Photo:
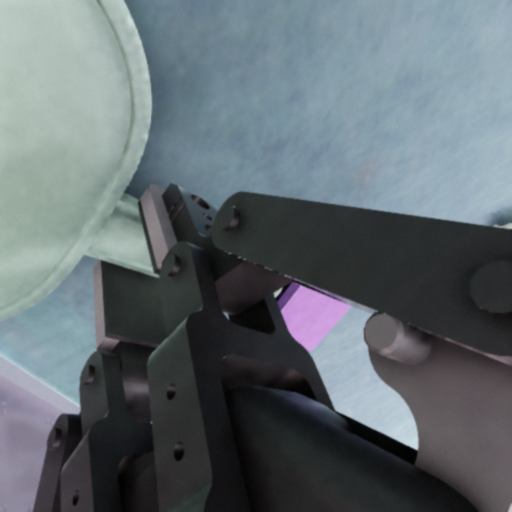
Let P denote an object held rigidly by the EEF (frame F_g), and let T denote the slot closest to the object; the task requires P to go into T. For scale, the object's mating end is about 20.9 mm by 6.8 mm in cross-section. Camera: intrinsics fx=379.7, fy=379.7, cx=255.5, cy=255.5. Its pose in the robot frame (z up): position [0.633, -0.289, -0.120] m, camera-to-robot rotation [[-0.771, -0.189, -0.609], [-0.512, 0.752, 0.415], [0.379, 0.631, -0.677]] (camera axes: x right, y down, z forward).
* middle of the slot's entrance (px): (276, 291)
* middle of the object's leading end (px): (275, 291)
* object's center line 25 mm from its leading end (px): (232, 273)
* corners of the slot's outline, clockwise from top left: (286, 267), (294, 279), (267, 315), (260, 302)
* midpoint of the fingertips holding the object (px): (152, 247)
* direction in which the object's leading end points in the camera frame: [0.70, 0.33, 0.63]
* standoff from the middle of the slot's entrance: 1.4 mm
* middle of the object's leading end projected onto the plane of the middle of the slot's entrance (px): (277, 291)
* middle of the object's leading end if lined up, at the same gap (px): (274, 291)
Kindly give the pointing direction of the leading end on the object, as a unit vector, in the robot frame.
[-0.99, 0.15, 0.04]
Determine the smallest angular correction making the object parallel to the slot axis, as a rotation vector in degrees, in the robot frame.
[0, -2, 8]
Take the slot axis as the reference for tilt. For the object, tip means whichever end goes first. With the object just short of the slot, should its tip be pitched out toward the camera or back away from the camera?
Out toward the camera
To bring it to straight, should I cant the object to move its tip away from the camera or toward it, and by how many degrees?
Tip toward the camera, 3°
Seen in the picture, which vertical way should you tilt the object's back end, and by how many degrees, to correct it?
Down, 8°
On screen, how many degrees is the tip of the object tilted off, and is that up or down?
8°, down
